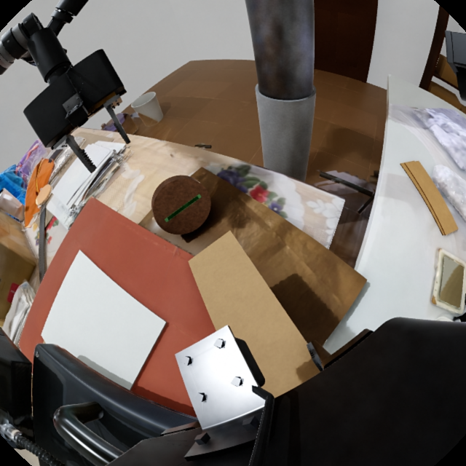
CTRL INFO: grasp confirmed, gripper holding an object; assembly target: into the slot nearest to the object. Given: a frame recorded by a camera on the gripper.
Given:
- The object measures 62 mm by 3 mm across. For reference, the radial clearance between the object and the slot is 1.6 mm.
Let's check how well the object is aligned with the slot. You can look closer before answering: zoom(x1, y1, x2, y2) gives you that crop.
zoom(110, 120, 390, 400)
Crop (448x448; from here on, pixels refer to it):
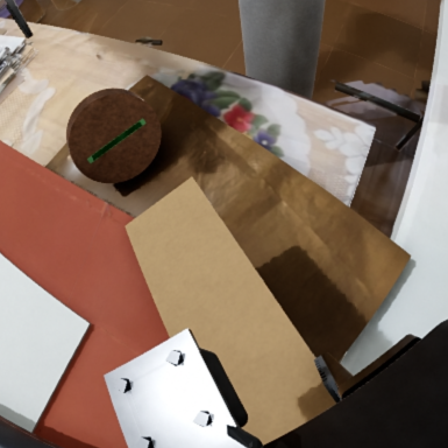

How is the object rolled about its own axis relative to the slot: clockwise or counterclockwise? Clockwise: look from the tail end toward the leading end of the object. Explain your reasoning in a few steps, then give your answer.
Across its leading end, its midline runs from (125, 227) to (193, 177)
Matched to the slot, that would run from (123, 225) to (194, 179)
So it's rolled about 5° counterclockwise
Final answer: counterclockwise

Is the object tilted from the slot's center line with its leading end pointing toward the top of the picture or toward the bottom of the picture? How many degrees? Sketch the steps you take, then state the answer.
Leading end at (158, 202)
50 mm back along its center line: (184, 252)
If it were straight, that would be at (187, 244)
The difference has a component of 7.9 px toward the bottom of the picture
At about 1.18 px/mm, that's 7.9 / 1.18 = 6.7 mm
Its tail end leans asin(6.7 / 50) = 8° that way, so its leading end points toward the top of the picture
Final answer: 8° up

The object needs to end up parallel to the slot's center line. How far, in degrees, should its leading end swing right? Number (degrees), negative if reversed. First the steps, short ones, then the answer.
Leading end at (158, 202)
50 mm back along its center line: (184, 252)
If it were straight, that would be at (187, 244)
The difference has a component of 3.2 px left
At about 1.53 px/mm, that's 3.2 / 1.53 = 2.1 mm
Its tail end leans asin(2.1 / 50) = 2° that way, so its leading end points right
Final answer: -2

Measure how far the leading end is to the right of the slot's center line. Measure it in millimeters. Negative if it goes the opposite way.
-1.8

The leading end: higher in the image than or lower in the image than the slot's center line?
higher

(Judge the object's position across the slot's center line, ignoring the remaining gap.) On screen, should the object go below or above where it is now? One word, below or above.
below

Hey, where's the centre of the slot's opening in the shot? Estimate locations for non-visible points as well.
(116, 140)

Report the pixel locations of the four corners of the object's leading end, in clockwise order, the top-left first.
(124, 226), (192, 176), (194, 178), (127, 227)

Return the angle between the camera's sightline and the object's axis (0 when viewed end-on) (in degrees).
45

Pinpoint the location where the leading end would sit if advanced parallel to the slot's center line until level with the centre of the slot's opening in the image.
(114, 136)
